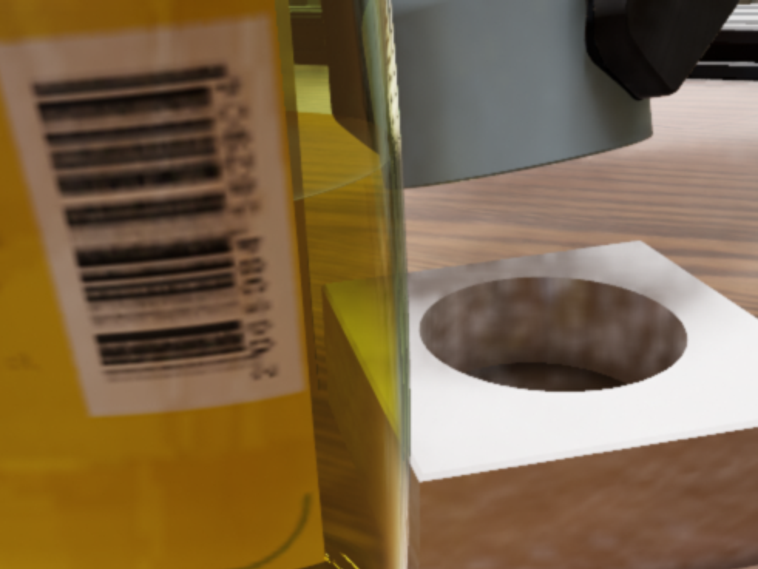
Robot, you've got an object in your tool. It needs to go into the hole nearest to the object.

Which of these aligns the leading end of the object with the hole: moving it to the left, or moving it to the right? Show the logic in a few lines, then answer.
Lower end at [512, 162], hole at [548, 327]
Gap along the axis ≈ 23.6 mm
Pushed straight in, it lands at [502, 325]
Its miss has a component of 46.3 px to the left
Scale that way ≈ 7.1 px/mm
Offset = 46.3 / 7.1 = 6.5 mm
So: right

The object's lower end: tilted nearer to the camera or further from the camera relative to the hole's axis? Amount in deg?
nearer, 12°

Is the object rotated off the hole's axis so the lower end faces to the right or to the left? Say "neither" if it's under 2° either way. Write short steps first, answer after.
Lower end at [512, 162]
10 mm back along its center line: [503, 81]
If it were straight, that would be at [518, 81]
The difference has a component of 15.1 px to the left
At about 8.16 px/mm, that's 15.1 / 8.16 = 1.9 mm
Its tail end leans asin(1.9 / 10) = 11° that way, so its lower end points to the right
So: right

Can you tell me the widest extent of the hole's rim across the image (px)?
269 px

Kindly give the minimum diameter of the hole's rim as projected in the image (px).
114 px

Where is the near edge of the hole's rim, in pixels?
[546, 391]

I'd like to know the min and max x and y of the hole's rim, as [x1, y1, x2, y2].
[419, 276, 687, 392]

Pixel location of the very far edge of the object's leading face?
[521, 153]
